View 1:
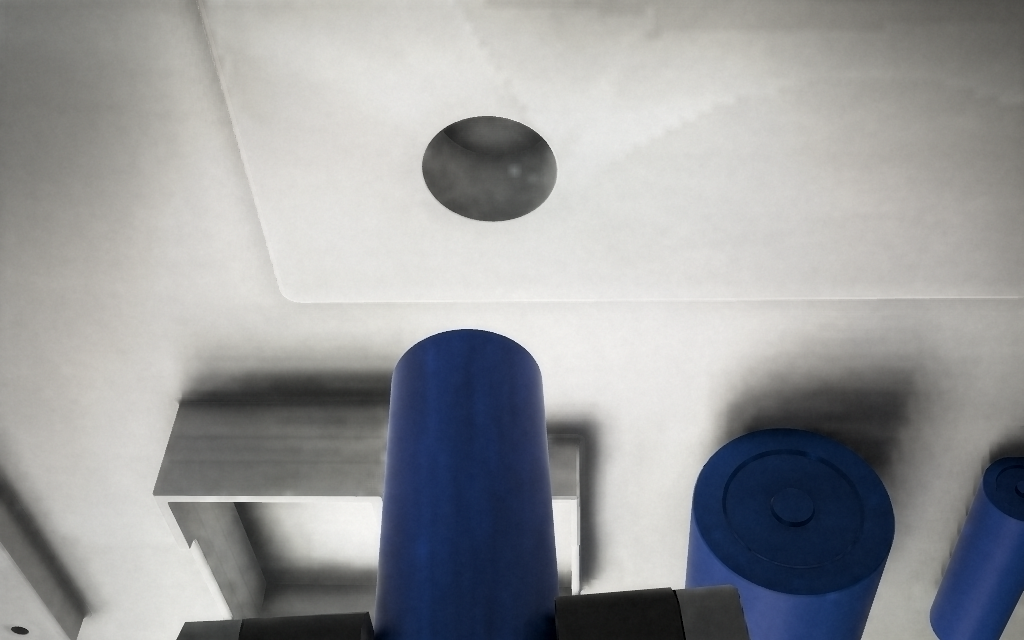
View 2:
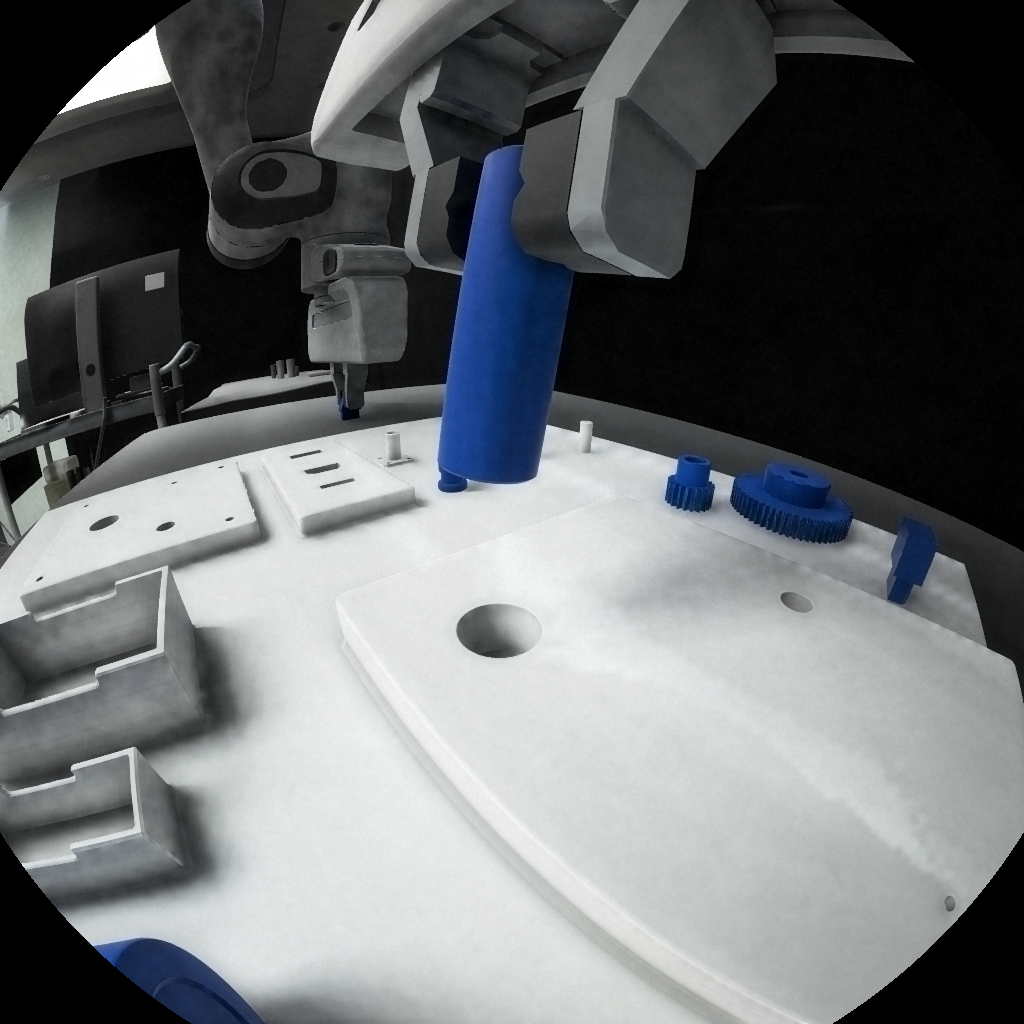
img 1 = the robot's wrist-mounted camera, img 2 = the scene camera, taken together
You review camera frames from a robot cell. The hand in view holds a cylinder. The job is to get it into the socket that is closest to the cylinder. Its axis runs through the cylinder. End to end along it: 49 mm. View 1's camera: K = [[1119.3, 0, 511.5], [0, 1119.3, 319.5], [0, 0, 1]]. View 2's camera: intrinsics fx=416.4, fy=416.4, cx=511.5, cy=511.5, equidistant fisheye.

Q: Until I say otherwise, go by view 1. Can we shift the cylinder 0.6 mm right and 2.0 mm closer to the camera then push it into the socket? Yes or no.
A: No. Tilt the cylinder's tail end 3° left and 8° farther from the camera, pivoting on its leading end. Then make that move, and guide it straight in.
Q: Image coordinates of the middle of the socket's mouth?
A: [489, 171]
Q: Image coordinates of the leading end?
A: [467, 383]
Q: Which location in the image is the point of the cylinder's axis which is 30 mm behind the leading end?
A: [468, 620]
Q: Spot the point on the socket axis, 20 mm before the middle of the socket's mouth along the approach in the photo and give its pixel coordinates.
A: [480, 284]
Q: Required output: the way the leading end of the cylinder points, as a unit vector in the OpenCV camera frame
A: [-0.03, -0.64, 0.77]
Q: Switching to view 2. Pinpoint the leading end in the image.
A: [487, 467]
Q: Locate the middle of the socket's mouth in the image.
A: [499, 628]
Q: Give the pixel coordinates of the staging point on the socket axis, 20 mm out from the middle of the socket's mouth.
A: [499, 538]
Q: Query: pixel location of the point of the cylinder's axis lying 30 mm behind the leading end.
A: [517, 278]
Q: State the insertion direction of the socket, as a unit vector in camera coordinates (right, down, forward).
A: [-0.02, 0.92, 0.40]
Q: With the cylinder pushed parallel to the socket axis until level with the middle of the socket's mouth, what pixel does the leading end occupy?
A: [489, 629]
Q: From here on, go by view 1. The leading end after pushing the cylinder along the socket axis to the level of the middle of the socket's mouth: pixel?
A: [484, 183]
